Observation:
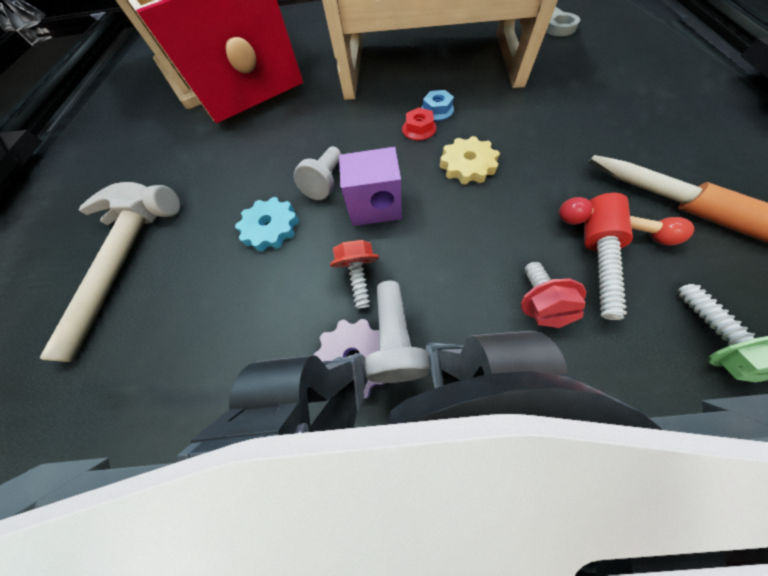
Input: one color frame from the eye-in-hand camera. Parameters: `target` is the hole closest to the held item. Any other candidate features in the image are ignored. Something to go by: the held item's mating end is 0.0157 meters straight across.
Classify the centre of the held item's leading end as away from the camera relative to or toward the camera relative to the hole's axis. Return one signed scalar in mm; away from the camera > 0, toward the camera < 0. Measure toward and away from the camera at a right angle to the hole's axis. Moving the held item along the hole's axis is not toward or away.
-4.3
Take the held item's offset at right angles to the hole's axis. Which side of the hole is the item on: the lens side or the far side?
the lens side
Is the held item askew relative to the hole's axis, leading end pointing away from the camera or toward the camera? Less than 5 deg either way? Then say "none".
Away
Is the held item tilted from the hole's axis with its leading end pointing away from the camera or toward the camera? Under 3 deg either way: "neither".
Away
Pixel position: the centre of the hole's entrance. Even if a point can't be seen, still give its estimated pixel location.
(382, 200)
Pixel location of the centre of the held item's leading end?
(388, 286)
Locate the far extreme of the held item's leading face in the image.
(388, 292)
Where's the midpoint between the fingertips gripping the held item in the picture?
(397, 362)
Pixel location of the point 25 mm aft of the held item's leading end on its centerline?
(392, 322)
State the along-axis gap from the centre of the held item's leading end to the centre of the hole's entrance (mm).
76.1
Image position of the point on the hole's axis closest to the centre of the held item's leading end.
(394, 288)
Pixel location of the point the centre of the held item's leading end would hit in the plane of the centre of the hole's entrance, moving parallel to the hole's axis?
(377, 196)
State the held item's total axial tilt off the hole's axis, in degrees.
7
